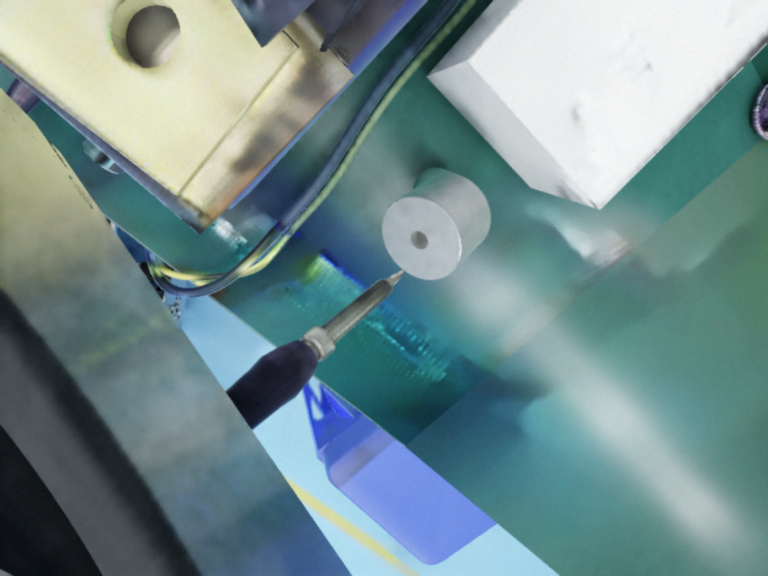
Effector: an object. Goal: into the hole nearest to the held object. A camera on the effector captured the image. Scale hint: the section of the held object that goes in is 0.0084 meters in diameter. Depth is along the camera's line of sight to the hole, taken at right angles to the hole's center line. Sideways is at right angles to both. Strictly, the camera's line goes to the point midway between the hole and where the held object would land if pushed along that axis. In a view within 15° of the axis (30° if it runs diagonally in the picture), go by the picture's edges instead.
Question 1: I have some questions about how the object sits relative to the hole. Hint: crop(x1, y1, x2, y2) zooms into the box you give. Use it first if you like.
crop(360, 220, 460, 320)
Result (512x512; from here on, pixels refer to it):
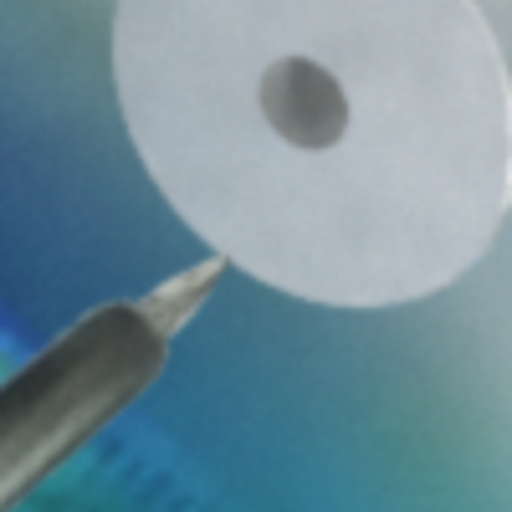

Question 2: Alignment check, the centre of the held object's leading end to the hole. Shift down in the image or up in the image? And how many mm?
6.6 mm up

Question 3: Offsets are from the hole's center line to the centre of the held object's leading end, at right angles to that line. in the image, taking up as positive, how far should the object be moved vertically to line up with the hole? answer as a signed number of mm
+6.6 mm
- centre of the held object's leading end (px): (226, 258)
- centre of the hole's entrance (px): (303, 104)
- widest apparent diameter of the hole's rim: 102 px
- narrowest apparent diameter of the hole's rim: 79 px
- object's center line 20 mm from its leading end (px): (102, 362)
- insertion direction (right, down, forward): [0.55, -0.47, 0.69]
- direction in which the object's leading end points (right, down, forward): [0.57, -0.48, 0.67]

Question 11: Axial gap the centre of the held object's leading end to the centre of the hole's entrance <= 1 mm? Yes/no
no
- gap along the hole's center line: 20.3 mm
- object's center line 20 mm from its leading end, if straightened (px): (107, 361)
